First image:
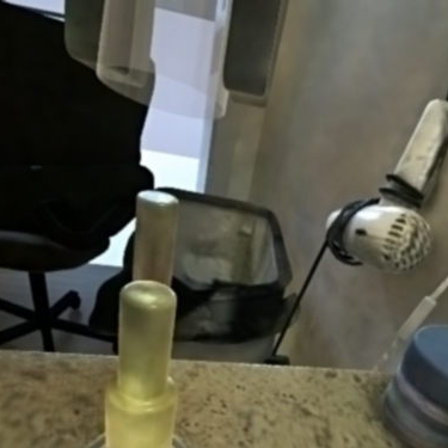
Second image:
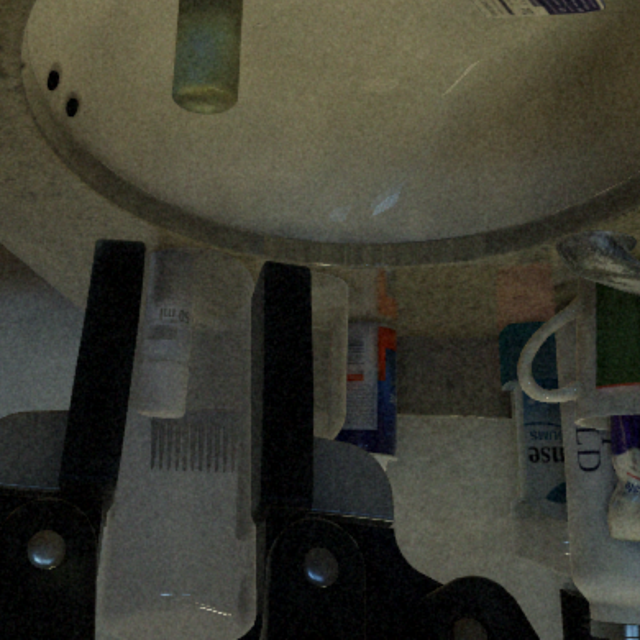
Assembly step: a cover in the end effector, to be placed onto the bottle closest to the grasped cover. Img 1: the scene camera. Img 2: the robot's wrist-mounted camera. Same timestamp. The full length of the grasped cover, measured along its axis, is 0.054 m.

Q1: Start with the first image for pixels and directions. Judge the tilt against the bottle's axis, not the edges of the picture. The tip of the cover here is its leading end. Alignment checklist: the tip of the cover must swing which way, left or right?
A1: right
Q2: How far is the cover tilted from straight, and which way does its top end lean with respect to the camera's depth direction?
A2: 21 degrees, top end away from the camera
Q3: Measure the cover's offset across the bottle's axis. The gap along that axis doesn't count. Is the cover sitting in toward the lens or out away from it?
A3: out
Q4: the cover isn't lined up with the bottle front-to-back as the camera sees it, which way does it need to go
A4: forward, toward the camera
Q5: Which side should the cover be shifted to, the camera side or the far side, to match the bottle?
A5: The camera side, 3 mm.
